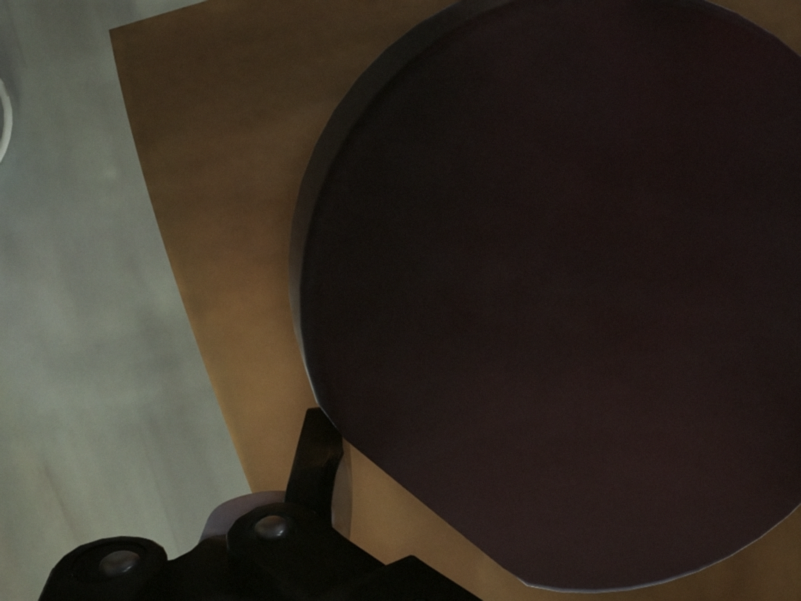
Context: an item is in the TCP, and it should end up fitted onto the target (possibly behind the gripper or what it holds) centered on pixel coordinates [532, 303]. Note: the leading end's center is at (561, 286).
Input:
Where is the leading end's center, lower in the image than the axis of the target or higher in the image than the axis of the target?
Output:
Higher
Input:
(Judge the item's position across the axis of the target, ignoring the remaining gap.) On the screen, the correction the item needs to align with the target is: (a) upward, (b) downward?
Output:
(b) downward
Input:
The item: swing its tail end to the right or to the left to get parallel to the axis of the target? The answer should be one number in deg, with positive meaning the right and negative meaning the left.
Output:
5
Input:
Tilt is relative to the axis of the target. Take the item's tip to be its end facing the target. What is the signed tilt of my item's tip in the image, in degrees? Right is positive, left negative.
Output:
5°
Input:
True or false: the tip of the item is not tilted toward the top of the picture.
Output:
False
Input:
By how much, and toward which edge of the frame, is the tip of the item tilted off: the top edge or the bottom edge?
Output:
5° toward the top edge
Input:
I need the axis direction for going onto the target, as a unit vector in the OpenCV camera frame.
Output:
[-0.11, -0.21, 0.97]
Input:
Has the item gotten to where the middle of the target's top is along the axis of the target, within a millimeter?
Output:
No
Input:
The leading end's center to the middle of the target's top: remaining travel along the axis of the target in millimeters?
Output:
33.5 mm
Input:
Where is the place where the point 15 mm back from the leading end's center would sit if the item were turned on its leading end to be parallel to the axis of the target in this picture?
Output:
(590, 304)
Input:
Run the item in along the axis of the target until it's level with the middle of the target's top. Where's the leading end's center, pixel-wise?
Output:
(515, 255)
